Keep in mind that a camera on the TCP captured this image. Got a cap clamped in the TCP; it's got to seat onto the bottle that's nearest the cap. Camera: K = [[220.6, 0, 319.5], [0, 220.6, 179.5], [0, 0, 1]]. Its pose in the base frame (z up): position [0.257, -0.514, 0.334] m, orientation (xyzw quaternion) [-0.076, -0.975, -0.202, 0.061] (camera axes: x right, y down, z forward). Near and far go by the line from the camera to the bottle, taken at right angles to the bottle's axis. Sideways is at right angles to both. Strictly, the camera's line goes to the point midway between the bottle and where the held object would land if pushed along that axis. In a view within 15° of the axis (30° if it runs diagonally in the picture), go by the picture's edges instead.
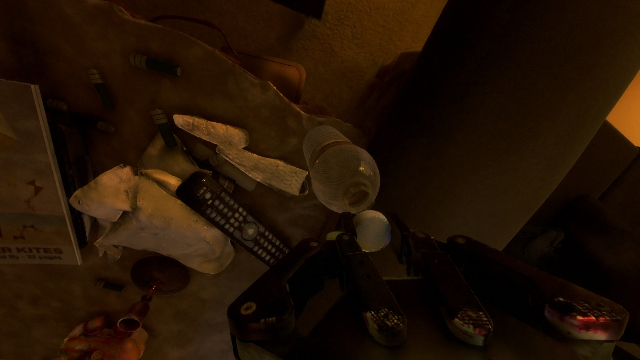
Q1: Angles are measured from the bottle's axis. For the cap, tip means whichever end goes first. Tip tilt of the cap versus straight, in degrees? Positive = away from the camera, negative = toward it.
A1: +12°
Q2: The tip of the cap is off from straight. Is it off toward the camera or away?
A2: away
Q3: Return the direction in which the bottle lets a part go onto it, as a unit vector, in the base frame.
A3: [0.00, 0.00, -1.00]
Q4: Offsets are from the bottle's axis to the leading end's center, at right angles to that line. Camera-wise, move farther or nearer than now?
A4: Nearer
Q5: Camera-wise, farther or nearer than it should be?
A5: Farther
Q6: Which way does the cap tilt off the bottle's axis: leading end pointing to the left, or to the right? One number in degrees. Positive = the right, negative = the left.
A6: 4
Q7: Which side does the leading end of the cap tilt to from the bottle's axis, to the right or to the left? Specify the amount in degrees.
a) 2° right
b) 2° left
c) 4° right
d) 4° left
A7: c
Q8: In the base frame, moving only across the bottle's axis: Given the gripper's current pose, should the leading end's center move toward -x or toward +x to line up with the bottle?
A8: +x
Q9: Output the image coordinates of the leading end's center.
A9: (369, 228)
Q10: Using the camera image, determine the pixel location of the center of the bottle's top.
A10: (360, 202)
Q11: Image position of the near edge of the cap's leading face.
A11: (359, 212)
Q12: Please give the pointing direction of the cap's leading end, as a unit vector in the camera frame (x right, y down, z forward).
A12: [0.02, -0.26, 0.97]
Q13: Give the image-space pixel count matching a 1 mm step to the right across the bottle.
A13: 1.3
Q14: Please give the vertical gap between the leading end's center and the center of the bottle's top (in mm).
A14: 13.4
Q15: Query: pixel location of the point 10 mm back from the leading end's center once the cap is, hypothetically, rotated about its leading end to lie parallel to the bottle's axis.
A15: (374, 236)
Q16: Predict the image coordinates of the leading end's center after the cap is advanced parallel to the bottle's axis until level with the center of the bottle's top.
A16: (363, 218)
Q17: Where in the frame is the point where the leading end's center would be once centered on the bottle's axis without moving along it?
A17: (366, 210)
